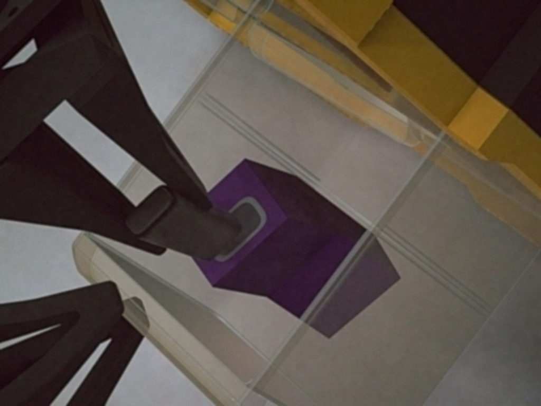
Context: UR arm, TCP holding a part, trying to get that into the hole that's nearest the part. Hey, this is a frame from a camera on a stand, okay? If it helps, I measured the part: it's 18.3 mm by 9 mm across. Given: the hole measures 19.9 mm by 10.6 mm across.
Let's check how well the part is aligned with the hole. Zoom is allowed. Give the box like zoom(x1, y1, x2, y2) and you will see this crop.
zoom(130, 170, 320, 360)
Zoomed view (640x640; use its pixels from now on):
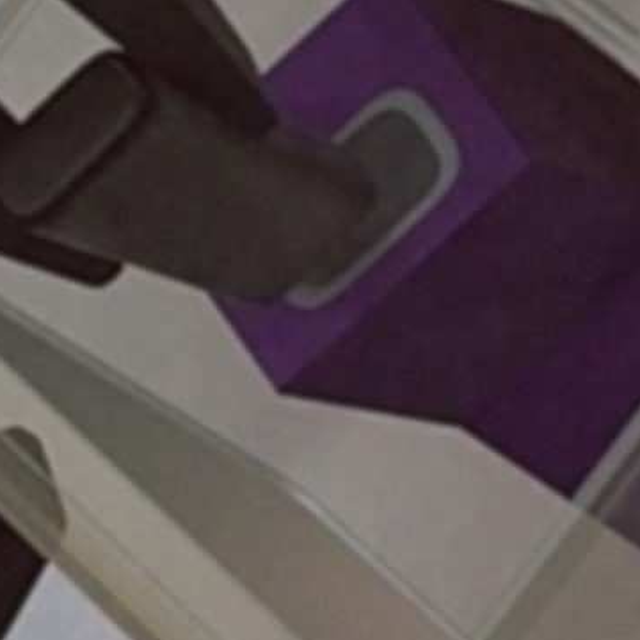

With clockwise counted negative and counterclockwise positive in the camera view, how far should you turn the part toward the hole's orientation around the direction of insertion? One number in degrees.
-2°

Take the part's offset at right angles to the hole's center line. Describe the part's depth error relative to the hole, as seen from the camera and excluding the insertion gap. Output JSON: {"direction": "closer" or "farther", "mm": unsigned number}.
{"direction": "farther", "mm": 2}

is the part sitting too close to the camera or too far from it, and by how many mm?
too far from the camera, 2 mm

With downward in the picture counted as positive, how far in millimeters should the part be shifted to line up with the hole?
-4 mm

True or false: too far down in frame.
True

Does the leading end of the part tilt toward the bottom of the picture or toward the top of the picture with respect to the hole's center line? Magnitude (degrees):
3° down

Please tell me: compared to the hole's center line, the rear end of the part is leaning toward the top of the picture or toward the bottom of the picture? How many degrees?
3° up

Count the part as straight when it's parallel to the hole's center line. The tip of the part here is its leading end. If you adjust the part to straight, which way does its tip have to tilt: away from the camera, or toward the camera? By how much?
Toward the camera, 4 degrees

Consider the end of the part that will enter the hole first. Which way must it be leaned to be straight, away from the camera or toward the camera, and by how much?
Toward the camera, 4°

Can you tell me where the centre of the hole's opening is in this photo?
(353, 198)

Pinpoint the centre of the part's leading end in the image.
(303, 229)

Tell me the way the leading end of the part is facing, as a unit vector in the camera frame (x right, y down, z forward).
[0.34, 0.16, 0.93]

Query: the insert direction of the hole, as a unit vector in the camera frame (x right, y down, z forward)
[0.42, 0.12, 0.90]

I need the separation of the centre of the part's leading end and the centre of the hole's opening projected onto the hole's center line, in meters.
0.006

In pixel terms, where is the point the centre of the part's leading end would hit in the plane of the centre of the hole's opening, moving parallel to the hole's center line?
(329, 235)
